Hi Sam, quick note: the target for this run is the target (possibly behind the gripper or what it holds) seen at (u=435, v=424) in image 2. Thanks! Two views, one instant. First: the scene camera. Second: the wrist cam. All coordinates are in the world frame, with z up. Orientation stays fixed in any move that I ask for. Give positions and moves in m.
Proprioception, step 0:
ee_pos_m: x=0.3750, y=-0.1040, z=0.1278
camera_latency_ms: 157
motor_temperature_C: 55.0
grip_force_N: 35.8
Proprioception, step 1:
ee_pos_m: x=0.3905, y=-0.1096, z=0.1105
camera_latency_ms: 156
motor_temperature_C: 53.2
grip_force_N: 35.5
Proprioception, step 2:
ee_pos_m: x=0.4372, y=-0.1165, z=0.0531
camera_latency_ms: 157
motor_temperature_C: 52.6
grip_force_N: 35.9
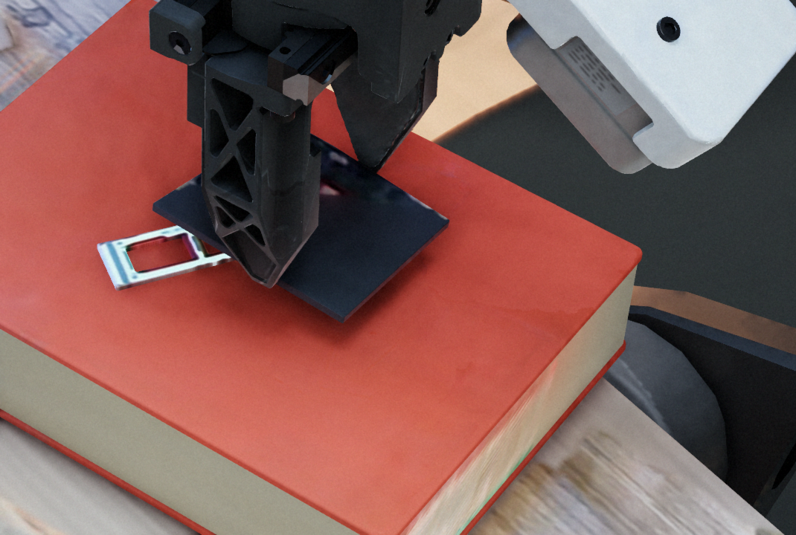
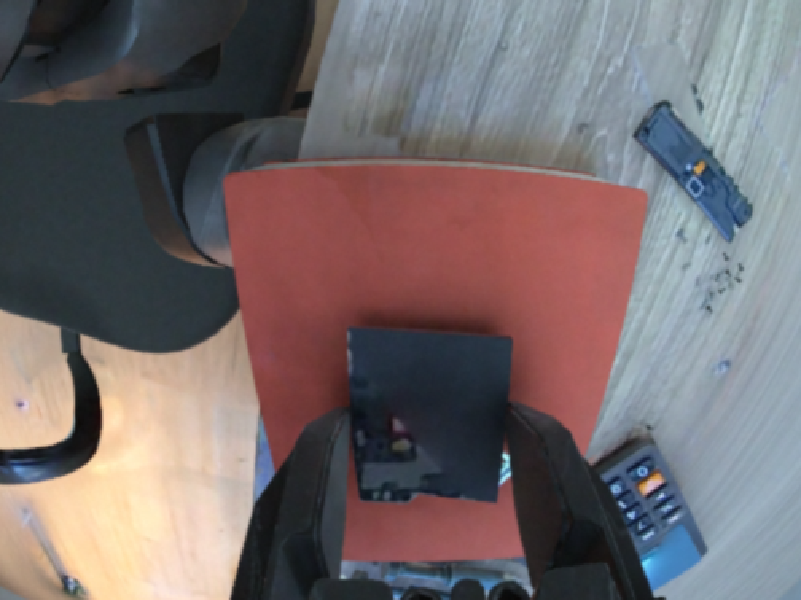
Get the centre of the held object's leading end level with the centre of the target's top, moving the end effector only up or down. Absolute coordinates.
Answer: x=0.4372, y=-0.1165, z=0.0382

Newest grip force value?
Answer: 35.9 N

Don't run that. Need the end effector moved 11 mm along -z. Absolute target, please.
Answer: x=0.4372, y=-0.1165, z=0.0421

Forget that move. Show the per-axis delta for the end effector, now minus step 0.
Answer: x=0.0622, y=-0.0125, z=-0.0747
